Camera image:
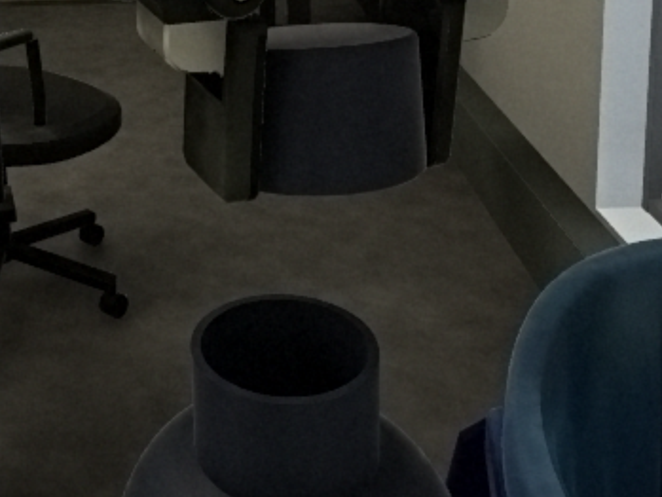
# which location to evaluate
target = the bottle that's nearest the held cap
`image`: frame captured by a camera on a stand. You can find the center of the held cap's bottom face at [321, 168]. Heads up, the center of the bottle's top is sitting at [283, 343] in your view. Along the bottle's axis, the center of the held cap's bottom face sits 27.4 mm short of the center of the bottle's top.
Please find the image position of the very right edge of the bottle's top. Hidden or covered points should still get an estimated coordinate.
[379, 348]
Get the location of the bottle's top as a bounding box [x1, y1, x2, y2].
[190, 294, 379, 404]
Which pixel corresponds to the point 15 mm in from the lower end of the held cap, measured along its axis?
[316, 97]
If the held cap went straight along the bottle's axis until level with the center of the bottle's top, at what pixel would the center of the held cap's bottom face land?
[323, 289]
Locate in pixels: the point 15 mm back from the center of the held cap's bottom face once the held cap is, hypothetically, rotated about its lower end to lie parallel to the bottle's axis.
[321, 100]
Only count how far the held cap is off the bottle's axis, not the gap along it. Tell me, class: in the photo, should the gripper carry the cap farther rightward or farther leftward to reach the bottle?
It should carry it farther leftward.
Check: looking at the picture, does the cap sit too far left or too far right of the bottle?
Too far right
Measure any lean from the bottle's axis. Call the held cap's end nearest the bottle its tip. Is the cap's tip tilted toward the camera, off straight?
Yes.
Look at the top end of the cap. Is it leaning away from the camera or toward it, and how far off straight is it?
Away from the camera, 9.0 degrees
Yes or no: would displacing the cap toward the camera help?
Yes
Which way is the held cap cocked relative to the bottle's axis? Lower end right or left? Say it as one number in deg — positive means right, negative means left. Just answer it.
+3.1
